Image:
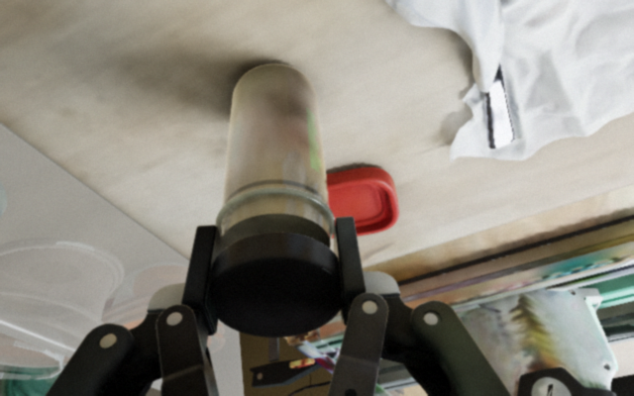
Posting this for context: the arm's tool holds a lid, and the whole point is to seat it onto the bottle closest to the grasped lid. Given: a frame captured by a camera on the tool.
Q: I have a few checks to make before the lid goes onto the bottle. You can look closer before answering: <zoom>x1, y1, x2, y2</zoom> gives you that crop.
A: <zoom>140, 130, 380, 370</zoom>
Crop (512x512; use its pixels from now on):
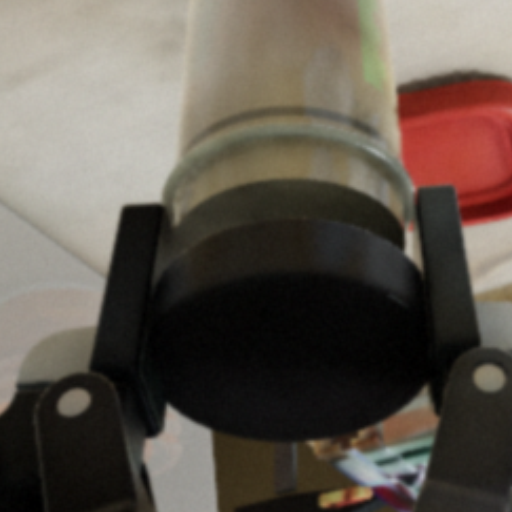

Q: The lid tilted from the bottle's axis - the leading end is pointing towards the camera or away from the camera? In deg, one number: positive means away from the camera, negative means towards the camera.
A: 8

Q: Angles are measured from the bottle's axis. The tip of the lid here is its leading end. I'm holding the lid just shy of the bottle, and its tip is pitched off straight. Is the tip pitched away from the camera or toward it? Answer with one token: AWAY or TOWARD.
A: AWAY

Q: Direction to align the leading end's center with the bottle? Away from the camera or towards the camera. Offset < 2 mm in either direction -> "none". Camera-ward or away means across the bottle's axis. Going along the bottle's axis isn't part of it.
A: away

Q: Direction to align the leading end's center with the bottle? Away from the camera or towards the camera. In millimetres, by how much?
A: 2.9 mm away
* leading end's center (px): (293, 313)
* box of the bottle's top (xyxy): [172, 178, 405, 310]
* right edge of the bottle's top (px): (406, 249)
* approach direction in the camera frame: [-0.07, -0.75, 0.65]
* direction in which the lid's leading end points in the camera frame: [-0.06, -0.66, 0.75]

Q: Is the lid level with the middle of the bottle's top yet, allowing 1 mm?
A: no
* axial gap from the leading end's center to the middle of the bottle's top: 15.5 mm
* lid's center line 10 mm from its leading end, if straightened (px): (293, 364)
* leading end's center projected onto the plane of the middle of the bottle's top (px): (292, 242)
